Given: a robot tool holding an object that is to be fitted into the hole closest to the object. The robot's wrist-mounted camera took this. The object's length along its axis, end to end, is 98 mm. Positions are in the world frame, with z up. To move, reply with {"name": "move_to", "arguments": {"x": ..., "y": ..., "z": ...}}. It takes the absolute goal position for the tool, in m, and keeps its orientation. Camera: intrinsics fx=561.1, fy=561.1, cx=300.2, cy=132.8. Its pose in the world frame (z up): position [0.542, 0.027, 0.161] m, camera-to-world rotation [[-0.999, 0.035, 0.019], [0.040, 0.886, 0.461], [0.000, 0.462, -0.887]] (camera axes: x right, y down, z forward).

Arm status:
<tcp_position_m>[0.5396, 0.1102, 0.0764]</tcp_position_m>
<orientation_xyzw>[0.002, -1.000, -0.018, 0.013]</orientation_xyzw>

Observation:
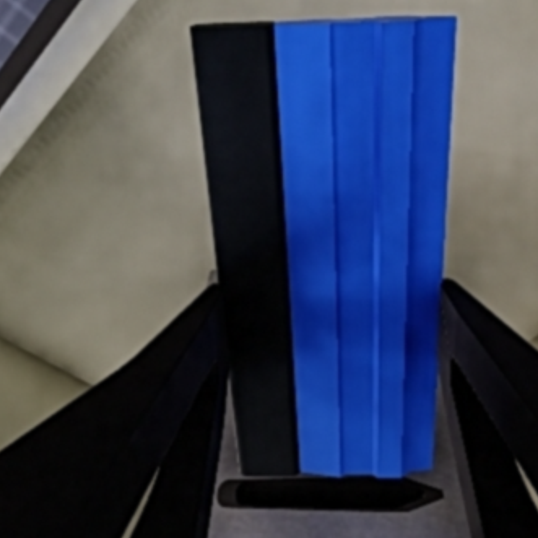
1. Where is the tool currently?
[0.5396, 0.1102, 0.0764]

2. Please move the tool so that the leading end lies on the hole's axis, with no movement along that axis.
{"name": "move_to", "arguments": {"x": 0.5409, "y": 0.1102, "z": 0.0757}}

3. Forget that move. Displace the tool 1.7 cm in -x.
{"name": "move_to", "arguments": {"x": 0.5226, "y": 0.1102, "z": 0.0764}}
